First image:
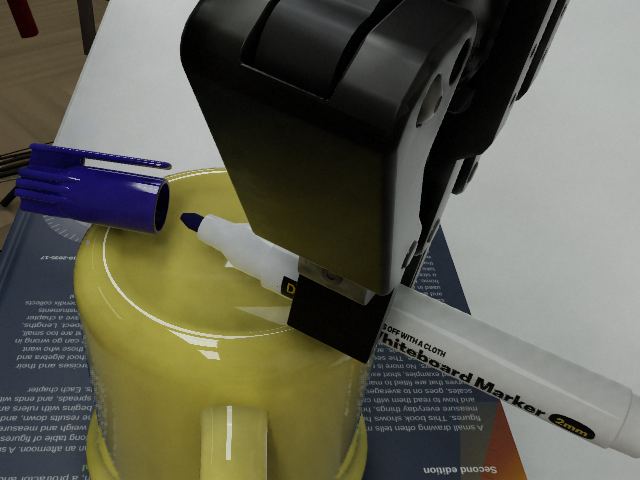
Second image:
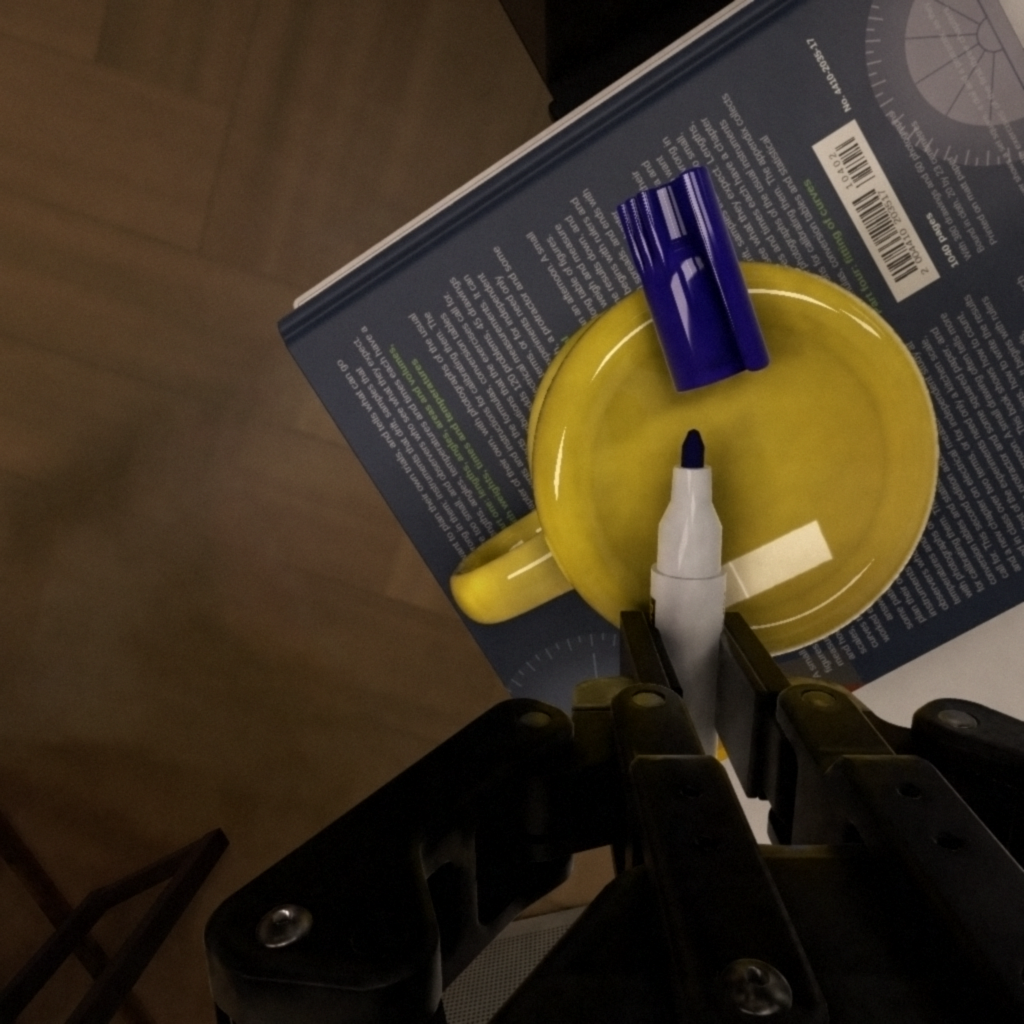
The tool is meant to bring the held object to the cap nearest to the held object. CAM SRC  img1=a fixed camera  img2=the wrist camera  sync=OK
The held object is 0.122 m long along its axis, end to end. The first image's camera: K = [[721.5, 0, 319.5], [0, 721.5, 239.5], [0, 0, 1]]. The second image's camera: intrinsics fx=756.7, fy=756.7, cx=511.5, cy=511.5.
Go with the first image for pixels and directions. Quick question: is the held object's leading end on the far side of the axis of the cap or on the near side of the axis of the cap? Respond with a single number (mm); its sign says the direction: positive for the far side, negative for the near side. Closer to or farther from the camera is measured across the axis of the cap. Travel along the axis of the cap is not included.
-8.4

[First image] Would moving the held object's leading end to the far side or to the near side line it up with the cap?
far side

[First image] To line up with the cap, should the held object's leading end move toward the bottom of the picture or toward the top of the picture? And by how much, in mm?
up, 1.4 mm

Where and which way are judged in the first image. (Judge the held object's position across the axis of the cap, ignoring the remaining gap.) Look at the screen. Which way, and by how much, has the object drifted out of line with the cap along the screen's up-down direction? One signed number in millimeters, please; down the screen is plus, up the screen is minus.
+1.4 mm

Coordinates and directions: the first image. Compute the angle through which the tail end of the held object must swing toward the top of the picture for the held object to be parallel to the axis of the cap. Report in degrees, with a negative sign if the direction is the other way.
14

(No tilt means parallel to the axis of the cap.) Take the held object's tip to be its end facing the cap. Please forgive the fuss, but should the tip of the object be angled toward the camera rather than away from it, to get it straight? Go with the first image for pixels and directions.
Yes

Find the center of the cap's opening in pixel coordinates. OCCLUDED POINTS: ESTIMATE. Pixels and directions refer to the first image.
[162, 207]

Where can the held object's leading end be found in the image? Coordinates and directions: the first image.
[180, 215]

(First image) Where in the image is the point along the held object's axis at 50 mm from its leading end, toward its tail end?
[352, 295]

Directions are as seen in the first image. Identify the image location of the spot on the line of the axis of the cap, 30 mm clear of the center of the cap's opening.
[270, 225]

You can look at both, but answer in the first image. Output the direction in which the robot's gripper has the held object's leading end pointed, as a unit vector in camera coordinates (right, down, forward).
[-0.88, -0.40, 0.26]

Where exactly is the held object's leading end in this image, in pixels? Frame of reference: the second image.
[693, 428]

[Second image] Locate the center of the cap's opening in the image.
[714, 379]

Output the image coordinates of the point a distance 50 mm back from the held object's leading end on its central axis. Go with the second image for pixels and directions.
[684, 667]

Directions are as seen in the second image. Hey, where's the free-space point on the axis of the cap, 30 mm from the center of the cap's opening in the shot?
[760, 519]

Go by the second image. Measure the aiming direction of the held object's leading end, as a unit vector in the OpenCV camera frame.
[-0.01, -0.98, -0.22]

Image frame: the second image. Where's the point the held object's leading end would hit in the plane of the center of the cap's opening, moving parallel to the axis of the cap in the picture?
[682, 393]

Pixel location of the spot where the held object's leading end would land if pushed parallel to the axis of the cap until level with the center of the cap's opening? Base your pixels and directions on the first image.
[153, 210]

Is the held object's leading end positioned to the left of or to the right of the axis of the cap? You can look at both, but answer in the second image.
left
